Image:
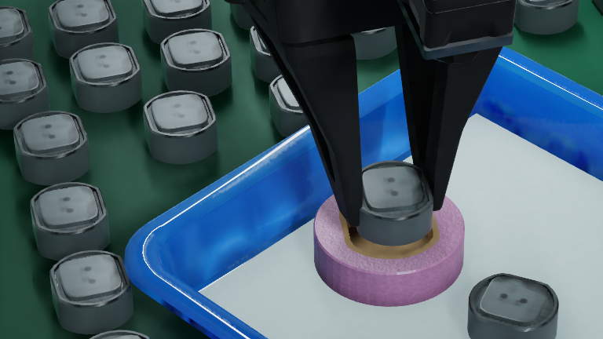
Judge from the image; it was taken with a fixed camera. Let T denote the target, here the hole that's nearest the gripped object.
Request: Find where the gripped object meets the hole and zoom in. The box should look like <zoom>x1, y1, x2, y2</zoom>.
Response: <zoom>330, 130, 500, 300</zoom>
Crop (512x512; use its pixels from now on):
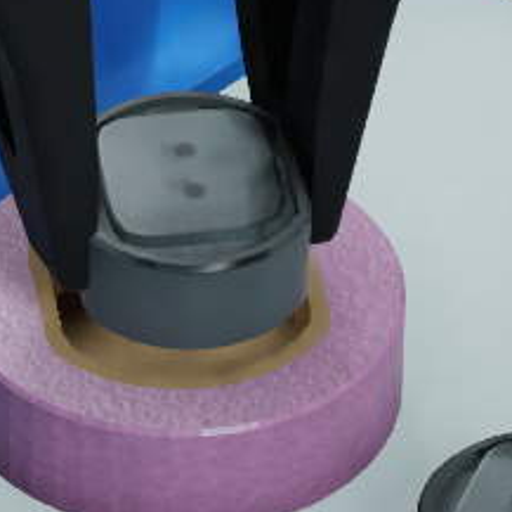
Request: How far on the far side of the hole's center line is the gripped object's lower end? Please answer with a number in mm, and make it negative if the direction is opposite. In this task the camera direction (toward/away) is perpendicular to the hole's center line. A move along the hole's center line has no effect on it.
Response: -2.6
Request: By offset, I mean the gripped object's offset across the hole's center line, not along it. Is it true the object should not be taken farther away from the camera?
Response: No
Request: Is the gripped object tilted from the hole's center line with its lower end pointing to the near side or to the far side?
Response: far side
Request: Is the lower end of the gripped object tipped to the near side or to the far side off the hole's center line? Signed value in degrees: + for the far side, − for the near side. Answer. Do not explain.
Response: 5
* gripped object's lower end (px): [186, 265]
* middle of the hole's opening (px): [177, 284]
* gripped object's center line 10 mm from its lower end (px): [188, 196]
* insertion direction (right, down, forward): [0.02, 0.79, 0.61]
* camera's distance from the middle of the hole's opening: 69.3 cm
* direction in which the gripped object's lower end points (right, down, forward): [0.00, 0.74, 0.67]
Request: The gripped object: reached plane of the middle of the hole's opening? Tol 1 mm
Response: no
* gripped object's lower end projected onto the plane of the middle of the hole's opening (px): [186, 299]
